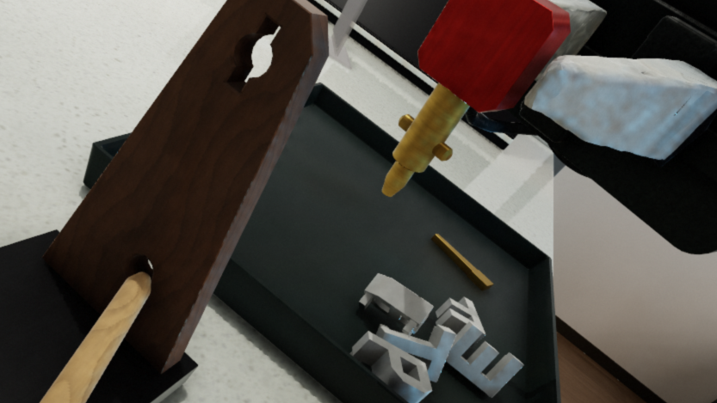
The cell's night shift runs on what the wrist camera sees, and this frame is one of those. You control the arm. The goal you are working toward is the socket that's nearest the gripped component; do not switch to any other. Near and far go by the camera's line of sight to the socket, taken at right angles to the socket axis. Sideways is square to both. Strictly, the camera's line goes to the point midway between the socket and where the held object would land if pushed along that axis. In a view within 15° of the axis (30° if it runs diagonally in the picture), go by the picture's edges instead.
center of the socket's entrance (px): [139, 269]
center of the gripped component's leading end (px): [142, 279]
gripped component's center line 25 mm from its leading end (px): [118, 317]
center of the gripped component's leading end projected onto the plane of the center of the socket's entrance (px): [149, 276]
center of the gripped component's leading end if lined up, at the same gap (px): [132, 272]

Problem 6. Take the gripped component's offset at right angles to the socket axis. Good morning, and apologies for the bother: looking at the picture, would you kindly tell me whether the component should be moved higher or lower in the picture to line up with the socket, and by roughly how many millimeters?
Higher, by 3.1 mm

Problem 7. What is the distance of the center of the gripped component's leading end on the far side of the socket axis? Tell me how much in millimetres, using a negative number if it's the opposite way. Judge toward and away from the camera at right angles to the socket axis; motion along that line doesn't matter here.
-2.3

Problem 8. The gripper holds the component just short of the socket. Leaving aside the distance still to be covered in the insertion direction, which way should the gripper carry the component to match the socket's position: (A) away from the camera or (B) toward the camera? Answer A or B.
A

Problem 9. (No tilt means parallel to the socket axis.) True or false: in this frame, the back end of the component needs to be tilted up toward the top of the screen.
True

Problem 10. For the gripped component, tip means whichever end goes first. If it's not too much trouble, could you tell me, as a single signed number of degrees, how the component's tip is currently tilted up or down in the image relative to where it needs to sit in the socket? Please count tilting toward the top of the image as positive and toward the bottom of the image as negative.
+14°

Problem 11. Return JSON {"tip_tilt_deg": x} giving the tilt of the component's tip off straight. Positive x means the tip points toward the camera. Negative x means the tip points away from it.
{"tip_tilt_deg": -14}

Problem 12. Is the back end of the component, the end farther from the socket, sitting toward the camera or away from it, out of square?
Toward the camera
